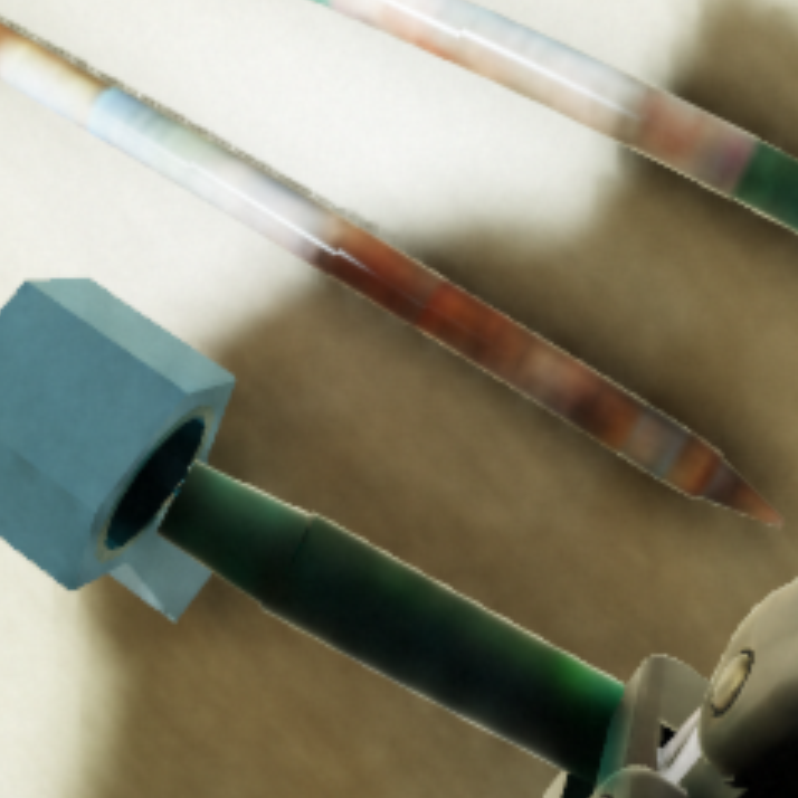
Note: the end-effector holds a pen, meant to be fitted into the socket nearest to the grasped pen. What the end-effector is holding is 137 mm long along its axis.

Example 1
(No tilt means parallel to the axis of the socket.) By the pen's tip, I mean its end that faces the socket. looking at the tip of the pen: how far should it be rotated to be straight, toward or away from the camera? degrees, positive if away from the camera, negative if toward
+13°
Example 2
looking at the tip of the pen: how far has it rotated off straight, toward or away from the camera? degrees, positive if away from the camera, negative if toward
-13°
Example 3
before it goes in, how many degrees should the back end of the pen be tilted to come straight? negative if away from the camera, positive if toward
+13°
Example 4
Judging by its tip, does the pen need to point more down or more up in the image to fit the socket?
up
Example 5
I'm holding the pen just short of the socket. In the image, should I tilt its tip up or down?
Up
